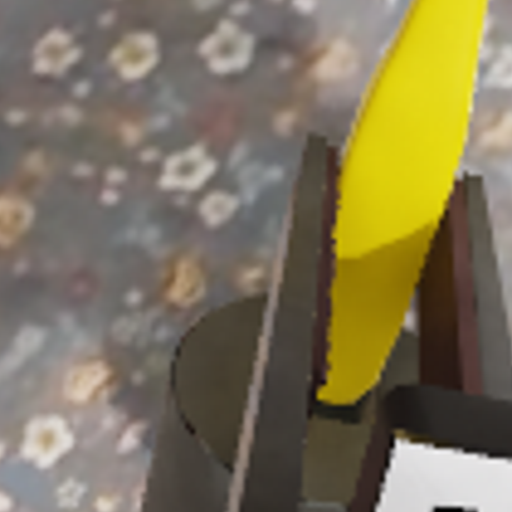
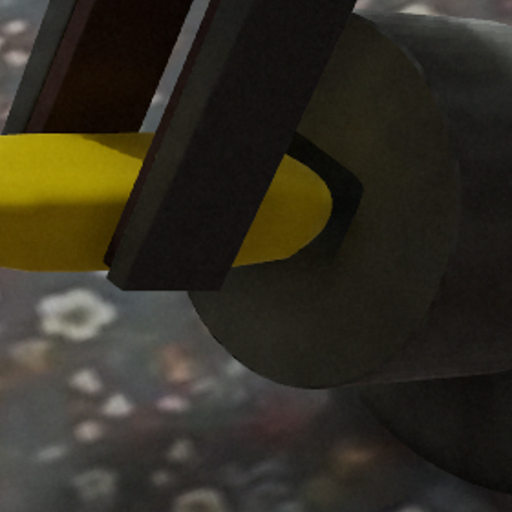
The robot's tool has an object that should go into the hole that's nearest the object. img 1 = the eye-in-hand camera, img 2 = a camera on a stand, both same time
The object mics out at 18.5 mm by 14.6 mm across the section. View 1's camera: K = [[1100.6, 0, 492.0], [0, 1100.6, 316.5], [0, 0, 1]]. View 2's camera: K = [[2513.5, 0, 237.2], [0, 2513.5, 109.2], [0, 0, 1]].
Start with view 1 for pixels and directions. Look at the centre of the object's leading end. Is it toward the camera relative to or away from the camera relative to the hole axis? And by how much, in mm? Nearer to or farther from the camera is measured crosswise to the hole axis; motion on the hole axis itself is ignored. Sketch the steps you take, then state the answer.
View 1: leading end at (326, 383), hole at (326, 389)
View 2: leading end at (299, 198), hole at (304, 197)
Let g be the gap along the axis, d the offset away from view 1's camera, and s the offset to the right in view 1
s ≈ -0.2 mm
In view 1 it looks 1.0 mm out along the axis: 0.74 g + 0.67 d = 1.0
In view 2 it looks 0.2 mm across the axis (down is positive): 0.77 d - 0.63 s = 0.2
Solving: g = 1.3 mm, d = 0.1 mm
So: away, 0.1 mm
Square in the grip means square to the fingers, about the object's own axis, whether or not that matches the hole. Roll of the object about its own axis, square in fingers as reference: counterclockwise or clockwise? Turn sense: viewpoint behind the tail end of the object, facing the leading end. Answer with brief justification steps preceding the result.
Across its leading end, its midline runs from (291, 375) to (361, 391)
Square in the fingers, that would run from (291, 377) to (361, 390)
So it's rolled about 4° clockwise
So: clockwise
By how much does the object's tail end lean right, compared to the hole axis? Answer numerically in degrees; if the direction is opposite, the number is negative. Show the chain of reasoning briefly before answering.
Leading end at (326, 383)
50 mm back along its center line: (396, 171)
If it were straight, that would be at (398, 173)
The difference has a component of 1.7 px left
At about 6.0 px/mm, that's 1.7 / 6.0 = 0.3 mm
Its tail end leans asin(0.3 / 50) = 0° that way
So: 0
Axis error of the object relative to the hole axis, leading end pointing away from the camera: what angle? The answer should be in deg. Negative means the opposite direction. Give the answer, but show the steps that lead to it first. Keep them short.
Leading end at (326, 383)
50 mm back along its center line: (396, 171)
If it were straight, that would be at (398, 173)
The difference has a component of 1.1 px away from the camera
At about 3.05 px/mm, that's 1.1 / 3.05 = 0.4 mm
Its tail end leans asin(0.4 / 50) = 0° that way
So: 0
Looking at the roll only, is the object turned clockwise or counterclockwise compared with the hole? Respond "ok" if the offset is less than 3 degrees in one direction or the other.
ok
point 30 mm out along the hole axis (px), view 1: (366, 271)
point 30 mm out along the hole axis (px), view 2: (170, 197)
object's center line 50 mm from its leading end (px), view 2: (64, 202)
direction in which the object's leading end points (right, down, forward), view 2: [0.66, 0.02, 0.75]
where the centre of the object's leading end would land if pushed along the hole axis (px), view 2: (305, 198)
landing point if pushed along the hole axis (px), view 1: (325, 388)
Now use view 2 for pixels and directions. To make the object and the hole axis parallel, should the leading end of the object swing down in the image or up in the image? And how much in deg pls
down, 1 degree
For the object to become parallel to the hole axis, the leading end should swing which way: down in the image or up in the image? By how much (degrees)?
down, 1 degree
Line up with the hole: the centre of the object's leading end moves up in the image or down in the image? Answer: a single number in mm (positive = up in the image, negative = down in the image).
0.2
